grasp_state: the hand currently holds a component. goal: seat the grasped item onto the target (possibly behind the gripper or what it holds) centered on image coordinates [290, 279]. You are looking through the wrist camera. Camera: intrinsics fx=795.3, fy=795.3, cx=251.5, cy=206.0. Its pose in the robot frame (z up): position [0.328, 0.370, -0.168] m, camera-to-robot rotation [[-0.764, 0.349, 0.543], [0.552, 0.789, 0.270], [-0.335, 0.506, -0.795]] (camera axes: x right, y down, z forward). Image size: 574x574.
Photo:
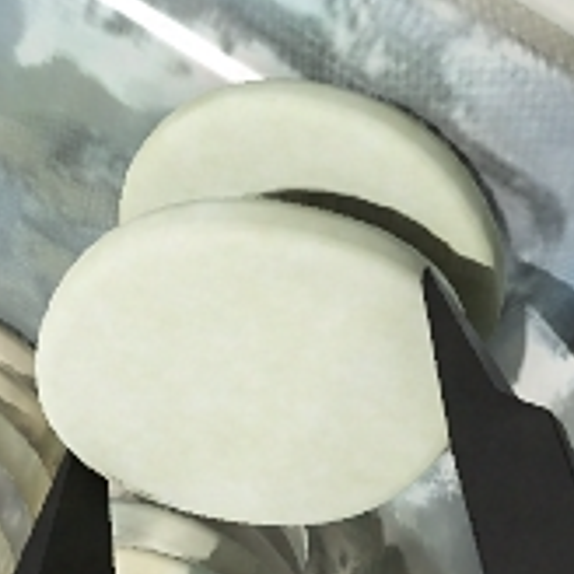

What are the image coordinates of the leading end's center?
(254, 362)

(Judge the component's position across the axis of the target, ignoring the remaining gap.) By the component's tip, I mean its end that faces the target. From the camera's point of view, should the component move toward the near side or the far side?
Toward the near side.

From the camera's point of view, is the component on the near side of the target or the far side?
The far side.

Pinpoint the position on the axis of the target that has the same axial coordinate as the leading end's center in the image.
(265, 329)

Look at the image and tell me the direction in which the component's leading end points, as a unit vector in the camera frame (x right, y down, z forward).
[0.06, -0.55, 0.83]

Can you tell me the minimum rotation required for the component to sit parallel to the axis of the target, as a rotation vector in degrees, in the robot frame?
[10, 12, 0]

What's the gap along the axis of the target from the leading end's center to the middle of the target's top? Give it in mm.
14.8 mm

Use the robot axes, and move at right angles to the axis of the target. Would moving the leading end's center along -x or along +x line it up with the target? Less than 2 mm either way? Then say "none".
-x

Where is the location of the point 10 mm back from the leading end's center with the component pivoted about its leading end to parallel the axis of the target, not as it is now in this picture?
(234, 401)

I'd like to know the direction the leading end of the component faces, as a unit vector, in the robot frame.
[0.21, -0.18, -0.96]

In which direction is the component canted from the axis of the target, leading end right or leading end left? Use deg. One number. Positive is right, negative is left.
-15

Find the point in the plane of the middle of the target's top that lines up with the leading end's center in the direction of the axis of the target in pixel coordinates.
(279, 312)

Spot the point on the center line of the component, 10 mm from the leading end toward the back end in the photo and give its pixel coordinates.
(250, 404)

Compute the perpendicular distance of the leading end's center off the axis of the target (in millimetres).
8.8 mm
